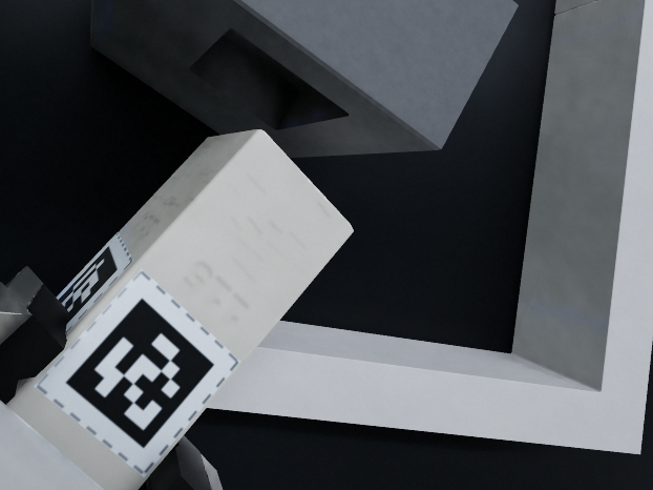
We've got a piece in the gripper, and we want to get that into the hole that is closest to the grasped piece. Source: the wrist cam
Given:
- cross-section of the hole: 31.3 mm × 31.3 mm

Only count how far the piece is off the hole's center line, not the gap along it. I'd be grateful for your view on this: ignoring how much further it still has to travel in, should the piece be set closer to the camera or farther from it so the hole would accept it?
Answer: closer
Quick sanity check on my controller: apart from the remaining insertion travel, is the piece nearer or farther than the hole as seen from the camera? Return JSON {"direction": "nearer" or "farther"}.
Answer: {"direction": "farther"}
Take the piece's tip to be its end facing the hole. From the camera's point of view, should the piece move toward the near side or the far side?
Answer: Toward the near side.
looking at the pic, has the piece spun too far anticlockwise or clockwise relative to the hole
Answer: clockwise
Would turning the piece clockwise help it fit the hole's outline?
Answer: No.
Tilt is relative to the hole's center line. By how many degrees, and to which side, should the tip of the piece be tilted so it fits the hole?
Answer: 11° to the left
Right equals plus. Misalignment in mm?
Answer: 13.6 mm
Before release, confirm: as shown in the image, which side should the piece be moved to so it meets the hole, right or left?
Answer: Left
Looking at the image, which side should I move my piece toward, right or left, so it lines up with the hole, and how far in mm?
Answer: Left, 13.6 mm
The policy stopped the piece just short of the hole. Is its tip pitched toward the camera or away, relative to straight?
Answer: Its tip is pitched away from the camera.
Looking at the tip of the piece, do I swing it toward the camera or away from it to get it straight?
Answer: Toward
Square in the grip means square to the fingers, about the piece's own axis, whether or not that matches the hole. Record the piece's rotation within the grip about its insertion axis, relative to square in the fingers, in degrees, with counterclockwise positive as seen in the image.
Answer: -3°
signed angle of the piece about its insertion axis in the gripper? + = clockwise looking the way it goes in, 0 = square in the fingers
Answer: +3°
